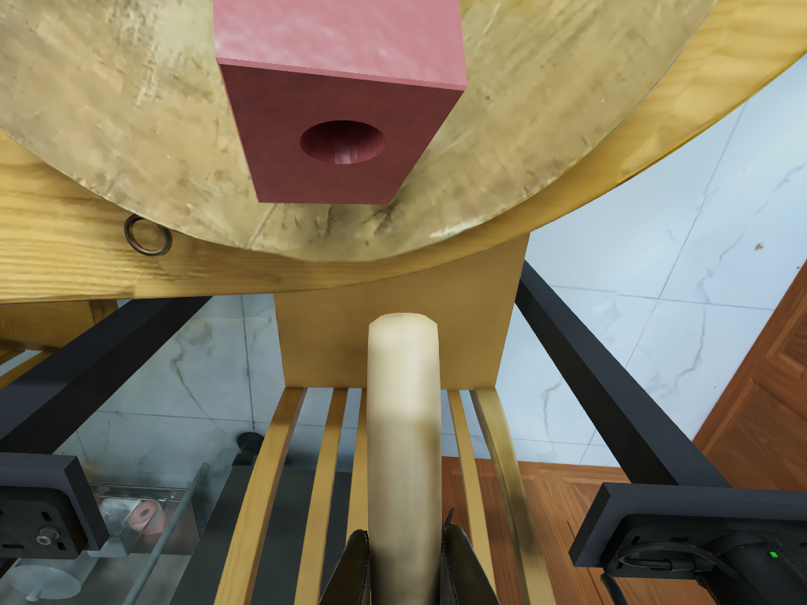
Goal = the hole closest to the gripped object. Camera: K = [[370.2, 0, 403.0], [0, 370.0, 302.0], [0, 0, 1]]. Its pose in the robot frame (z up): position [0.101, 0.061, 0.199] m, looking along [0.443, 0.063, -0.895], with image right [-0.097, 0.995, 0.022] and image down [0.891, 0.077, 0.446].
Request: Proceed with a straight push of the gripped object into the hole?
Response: Not yet. Swing the gripped object's rear end 3° right and 14° toward the camera, pivoting on its leading end. Shift the gripped object 9 mm left and 2 mm toward the camera. Then guide it straight in.
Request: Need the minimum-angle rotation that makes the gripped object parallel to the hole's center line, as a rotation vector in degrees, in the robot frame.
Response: [0, -14, 4]
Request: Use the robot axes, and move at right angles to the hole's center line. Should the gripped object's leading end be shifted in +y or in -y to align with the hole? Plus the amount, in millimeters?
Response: -y, 9 mm
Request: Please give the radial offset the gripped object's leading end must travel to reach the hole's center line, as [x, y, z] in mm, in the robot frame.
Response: [0.4, -8.9, 2.1]
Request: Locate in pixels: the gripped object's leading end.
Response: (403, 315)
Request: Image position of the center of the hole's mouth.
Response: (343, 144)
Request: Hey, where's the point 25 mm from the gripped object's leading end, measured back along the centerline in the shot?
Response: (404, 432)
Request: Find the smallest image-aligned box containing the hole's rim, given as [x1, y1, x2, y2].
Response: [299, 120, 385, 164]
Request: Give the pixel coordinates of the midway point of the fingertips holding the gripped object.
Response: (406, 545)
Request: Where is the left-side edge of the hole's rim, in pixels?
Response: (300, 146)
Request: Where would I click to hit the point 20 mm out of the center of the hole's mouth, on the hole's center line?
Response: (351, 243)
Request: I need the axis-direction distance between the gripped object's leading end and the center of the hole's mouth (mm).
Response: 35 mm
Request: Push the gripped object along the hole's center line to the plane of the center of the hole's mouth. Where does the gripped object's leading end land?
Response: (388, 146)
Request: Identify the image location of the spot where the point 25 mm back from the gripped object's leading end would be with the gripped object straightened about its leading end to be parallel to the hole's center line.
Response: (413, 445)
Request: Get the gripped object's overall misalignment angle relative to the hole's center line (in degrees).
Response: 15°
